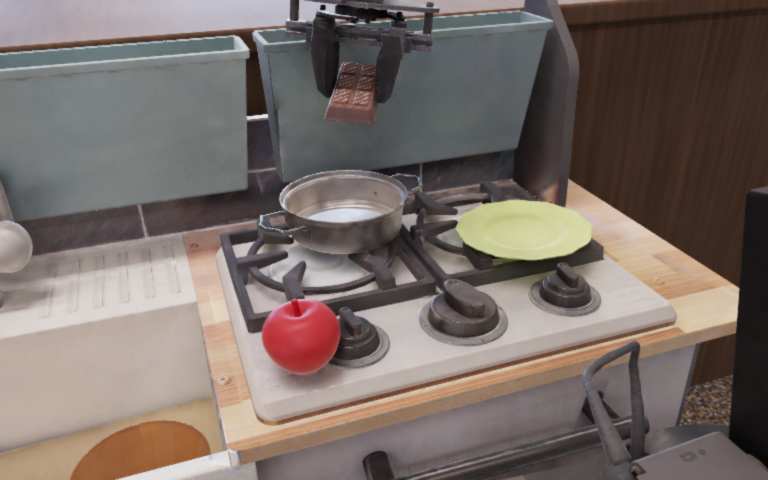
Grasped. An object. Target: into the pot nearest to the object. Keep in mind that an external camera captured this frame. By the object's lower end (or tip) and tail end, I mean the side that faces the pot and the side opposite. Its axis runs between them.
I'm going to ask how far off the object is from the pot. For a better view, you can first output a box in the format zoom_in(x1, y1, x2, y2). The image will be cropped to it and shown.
zoom_in(160, 10, 480, 330)
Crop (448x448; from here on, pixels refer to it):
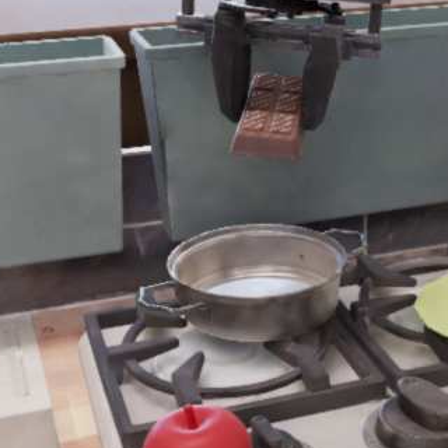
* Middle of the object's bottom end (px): [273, 123]
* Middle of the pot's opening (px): [257, 258]
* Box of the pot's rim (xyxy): [169, 225, 344, 297]
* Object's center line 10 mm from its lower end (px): [274, 105]
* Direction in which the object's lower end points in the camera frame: [-0.06, 0.75, 0.65]
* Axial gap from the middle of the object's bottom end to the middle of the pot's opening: 78 mm
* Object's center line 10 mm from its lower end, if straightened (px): [273, 103]
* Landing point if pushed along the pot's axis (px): [278, 266]
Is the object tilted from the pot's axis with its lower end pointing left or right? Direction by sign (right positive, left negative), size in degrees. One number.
-4
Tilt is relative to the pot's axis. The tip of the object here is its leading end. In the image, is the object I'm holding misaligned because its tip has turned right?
No
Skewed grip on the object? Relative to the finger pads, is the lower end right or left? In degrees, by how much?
0°
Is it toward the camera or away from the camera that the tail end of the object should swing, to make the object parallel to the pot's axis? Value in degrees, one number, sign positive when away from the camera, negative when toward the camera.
13
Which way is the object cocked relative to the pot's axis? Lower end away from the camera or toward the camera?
Away
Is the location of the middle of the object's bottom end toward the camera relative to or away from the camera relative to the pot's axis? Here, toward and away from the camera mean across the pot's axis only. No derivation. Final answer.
Toward
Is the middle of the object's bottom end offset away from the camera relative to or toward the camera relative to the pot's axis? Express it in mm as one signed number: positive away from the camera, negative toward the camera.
-12
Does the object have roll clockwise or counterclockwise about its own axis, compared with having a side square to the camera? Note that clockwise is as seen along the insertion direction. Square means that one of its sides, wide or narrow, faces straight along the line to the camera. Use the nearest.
Clockwise
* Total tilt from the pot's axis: 14°
